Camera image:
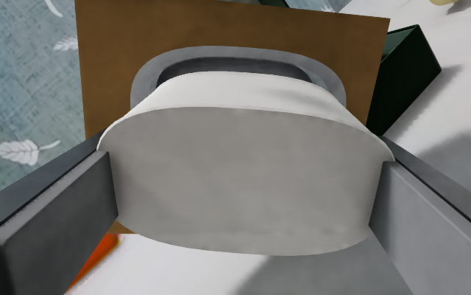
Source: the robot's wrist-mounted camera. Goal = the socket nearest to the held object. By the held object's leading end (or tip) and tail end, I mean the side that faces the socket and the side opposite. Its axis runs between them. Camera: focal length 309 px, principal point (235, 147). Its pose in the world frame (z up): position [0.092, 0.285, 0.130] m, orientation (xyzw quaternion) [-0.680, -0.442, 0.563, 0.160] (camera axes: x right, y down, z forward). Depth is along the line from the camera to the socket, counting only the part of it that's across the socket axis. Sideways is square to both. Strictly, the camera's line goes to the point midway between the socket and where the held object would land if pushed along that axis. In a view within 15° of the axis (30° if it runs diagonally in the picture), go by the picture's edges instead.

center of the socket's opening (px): (240, 114)
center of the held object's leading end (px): (244, 127)
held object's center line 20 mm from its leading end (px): (244, 149)
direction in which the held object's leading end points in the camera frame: [0.03, -0.39, 0.92]
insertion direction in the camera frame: [-0.08, -0.34, 0.94]
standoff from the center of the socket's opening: 17 mm
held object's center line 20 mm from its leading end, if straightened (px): (252, 146)
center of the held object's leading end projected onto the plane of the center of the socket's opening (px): (240, 115)
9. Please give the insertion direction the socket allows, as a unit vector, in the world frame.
[-0.99, -0.13, 0.00]
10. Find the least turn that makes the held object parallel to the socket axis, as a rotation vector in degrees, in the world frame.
[0, 2, 7]
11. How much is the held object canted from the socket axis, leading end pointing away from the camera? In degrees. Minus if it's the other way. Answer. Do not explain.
0
